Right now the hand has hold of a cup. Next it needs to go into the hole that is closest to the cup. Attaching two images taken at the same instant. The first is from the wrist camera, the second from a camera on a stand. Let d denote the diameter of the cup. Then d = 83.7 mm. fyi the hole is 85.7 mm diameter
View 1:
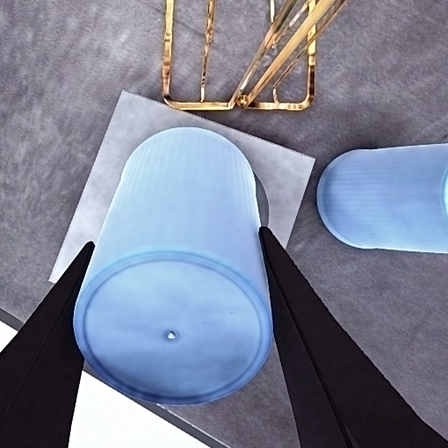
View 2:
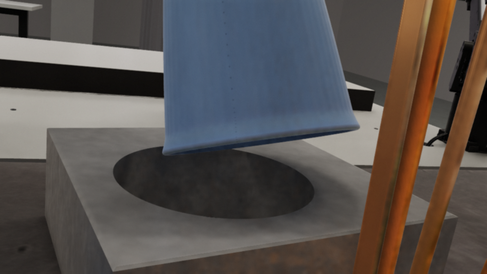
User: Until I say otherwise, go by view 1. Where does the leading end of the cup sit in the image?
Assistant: [187, 194]

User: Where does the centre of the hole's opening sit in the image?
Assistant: [205, 212]

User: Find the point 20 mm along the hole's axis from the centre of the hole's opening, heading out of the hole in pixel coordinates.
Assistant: [208, 213]

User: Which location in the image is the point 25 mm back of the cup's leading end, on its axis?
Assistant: [185, 211]

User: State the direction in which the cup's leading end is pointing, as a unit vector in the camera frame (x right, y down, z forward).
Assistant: [0.04, -0.32, 0.95]

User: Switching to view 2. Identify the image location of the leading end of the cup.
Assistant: [260, 143]

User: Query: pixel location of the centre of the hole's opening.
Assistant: [215, 174]

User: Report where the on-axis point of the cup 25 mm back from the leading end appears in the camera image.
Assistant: [253, 85]

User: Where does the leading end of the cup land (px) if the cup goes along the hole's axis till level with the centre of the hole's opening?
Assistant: [255, 178]

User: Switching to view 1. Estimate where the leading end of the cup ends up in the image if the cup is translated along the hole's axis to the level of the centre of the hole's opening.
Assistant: [187, 194]

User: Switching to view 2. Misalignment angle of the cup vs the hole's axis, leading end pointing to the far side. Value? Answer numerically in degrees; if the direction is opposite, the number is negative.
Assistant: -17

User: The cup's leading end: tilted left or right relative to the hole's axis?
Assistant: right

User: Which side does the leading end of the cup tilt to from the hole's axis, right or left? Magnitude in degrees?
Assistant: 15° right

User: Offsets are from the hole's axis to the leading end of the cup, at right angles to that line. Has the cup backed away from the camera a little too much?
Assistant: Yes

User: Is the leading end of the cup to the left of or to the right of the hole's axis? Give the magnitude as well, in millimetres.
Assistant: 17.4 mm right

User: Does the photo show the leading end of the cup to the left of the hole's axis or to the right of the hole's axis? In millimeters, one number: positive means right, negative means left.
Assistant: 17.4
